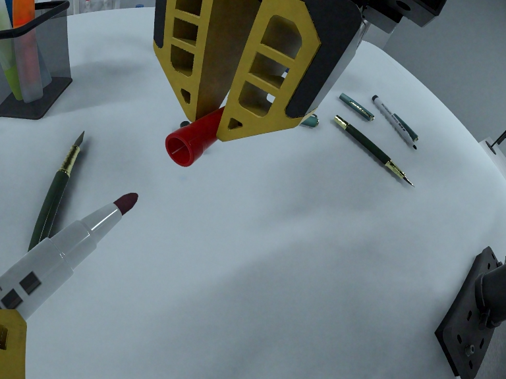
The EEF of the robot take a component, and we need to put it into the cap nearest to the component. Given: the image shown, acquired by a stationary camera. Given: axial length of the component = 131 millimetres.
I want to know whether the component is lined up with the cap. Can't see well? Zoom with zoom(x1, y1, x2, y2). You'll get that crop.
zoom(20, 90, 260, 330)
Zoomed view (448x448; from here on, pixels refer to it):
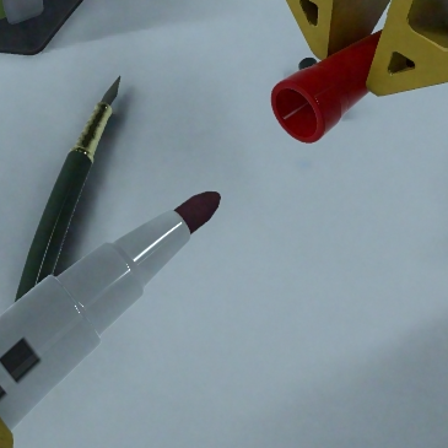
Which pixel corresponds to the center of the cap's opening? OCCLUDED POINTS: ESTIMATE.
(295, 113)
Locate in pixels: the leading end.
(218, 194)
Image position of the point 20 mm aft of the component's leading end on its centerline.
(122, 269)
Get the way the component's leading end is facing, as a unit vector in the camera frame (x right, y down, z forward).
[0.44, -0.51, 0.74]
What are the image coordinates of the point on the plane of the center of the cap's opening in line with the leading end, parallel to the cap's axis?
(314, 118)
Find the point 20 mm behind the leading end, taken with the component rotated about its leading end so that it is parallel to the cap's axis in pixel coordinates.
(125, 276)
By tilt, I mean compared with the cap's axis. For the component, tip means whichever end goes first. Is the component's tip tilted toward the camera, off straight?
No.
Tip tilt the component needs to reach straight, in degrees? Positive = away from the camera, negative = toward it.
-4.7°
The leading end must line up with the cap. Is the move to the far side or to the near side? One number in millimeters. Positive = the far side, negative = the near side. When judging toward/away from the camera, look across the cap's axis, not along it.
4
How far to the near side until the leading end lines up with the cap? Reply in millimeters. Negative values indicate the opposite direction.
-4
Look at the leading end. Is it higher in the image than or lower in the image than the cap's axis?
lower
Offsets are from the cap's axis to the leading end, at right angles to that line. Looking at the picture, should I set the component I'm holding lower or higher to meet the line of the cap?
higher
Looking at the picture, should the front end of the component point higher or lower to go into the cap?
higher
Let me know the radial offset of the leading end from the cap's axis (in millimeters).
5
